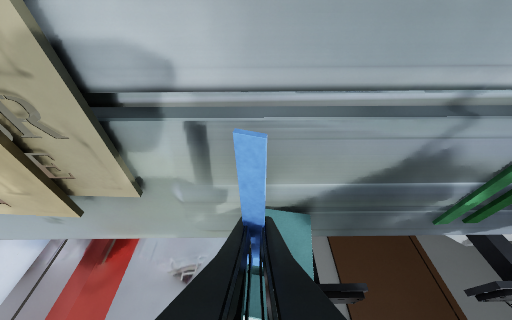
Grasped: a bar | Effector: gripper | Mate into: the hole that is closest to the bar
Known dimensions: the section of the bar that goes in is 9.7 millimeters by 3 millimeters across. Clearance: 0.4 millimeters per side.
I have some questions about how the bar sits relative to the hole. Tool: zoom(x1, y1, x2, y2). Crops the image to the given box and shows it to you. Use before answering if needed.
zoom(210, 220, 310, 320)
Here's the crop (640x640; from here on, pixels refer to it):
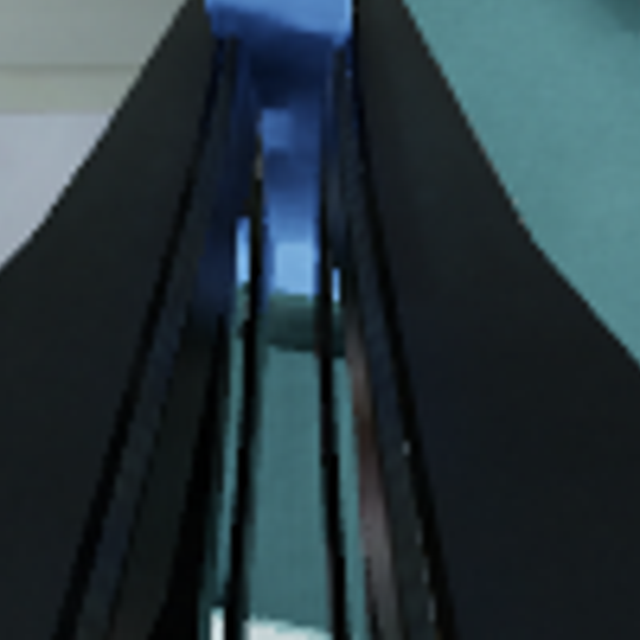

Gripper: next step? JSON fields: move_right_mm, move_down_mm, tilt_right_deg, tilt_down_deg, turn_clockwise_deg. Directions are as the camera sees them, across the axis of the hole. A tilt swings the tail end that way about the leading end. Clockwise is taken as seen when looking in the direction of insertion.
{"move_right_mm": 0.4, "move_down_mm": 2.8, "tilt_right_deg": 1, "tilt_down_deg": 7, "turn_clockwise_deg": 0}

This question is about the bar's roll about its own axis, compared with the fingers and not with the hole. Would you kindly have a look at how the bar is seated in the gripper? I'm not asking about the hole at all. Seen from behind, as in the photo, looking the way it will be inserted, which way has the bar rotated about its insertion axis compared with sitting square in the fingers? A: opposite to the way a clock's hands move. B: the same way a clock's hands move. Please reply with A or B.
B
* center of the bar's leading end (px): [291, 275]
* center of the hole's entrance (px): [296, 328]
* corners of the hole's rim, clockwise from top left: [244, 296], [354, 315], [349, 361], [236, 341]
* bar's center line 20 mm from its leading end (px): [288, 164]
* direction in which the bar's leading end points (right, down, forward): [0.01, 0.79, 0.61]

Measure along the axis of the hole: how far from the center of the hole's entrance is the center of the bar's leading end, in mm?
Can't tell exactly when looking along the axis: probably 0 to 14 mm. A side view would help.
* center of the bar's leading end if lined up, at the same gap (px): [296, 309]
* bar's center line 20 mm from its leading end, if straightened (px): [291, 195]
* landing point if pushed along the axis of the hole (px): [291, 295]
